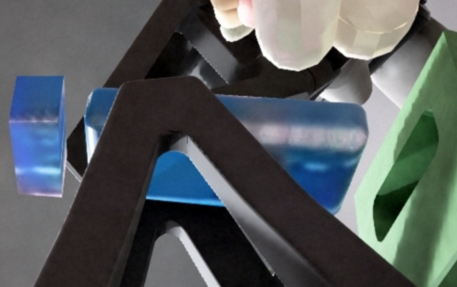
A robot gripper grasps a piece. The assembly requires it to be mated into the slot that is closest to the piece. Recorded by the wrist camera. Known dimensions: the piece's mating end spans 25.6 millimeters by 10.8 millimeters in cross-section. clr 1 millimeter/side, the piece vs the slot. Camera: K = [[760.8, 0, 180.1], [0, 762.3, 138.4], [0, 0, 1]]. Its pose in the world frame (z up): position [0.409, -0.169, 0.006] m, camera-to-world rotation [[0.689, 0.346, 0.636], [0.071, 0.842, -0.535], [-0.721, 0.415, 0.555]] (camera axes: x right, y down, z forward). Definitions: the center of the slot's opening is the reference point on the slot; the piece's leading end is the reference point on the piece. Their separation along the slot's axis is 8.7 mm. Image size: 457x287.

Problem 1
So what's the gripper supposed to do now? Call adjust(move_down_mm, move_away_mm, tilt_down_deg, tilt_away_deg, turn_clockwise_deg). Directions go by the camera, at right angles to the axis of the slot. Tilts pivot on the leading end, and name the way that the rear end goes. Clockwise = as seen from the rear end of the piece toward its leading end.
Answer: adjust(0.6, -3.8, -10, 0, -8)
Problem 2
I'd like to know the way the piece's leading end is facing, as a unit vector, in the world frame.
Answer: [0.76, 0.09, -0.65]
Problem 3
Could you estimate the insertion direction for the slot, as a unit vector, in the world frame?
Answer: [0.80, 0.23, -0.55]
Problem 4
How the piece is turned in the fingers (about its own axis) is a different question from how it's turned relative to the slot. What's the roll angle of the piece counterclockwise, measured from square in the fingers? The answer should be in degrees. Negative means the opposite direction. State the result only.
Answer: 5.7
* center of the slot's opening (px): (403, 177)
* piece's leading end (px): (354, 161)
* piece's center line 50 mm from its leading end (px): (95, 143)
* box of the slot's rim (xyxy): [372, 109, 438, 241]
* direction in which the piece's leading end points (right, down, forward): [0.99, 0.07, 0.07]
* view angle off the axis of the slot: 69.2°
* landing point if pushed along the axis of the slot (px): (396, 172)
